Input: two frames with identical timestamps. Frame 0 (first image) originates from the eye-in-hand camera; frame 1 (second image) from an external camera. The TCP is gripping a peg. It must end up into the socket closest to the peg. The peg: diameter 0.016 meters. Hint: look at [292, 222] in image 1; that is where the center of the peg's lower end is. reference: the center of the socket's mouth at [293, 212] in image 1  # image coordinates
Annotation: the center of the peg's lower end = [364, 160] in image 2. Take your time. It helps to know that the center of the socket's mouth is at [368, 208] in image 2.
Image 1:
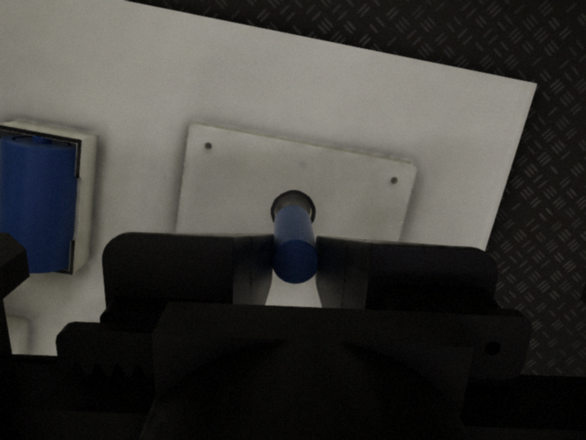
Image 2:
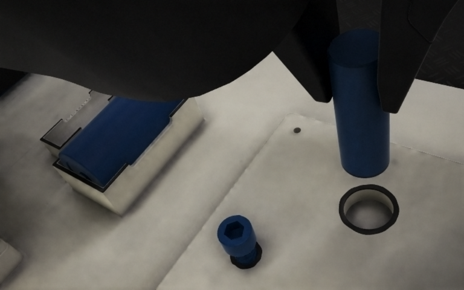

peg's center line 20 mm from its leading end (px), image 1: [293, 236]
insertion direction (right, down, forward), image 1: [-0.01, -0.28, 0.96]
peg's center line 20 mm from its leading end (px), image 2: [362, 120]
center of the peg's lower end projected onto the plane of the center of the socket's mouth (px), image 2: [368, 202]
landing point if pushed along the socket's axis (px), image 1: [292, 207]
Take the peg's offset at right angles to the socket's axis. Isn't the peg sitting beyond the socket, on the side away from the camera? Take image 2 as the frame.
Yes
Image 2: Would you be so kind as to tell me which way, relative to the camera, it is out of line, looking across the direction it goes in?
Away from the camera
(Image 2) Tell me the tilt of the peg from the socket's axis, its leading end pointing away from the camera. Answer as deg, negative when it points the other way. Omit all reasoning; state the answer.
0
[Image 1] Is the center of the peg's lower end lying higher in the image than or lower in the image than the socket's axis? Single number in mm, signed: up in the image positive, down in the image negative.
2.5
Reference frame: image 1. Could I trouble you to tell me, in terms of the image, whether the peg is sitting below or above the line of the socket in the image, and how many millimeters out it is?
Above, 2.5 mm
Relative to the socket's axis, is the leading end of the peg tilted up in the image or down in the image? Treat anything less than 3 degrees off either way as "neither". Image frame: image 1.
neither
